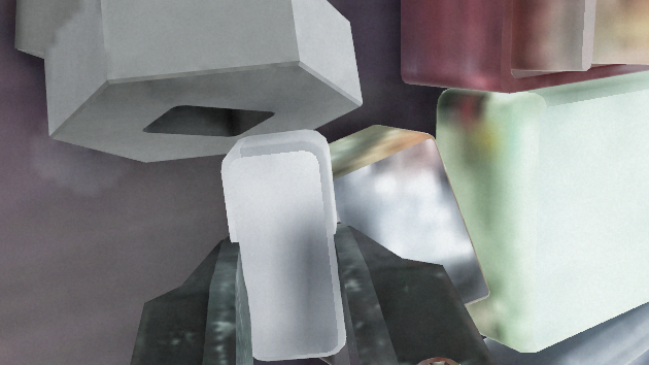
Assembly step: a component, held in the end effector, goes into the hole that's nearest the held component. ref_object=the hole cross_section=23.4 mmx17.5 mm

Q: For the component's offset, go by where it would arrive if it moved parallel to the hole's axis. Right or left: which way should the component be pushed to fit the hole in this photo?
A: It should be pushed to the left.
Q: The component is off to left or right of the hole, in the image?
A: Right
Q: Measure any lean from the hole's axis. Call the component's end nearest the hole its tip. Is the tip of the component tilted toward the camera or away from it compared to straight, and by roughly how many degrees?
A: Toward the camera, 26°
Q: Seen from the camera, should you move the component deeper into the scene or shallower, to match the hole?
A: Deeper
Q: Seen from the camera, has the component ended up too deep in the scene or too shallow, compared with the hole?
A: Too shallow
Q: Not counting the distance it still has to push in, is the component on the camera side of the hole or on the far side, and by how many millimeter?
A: On the camera side, 15.5 mm.
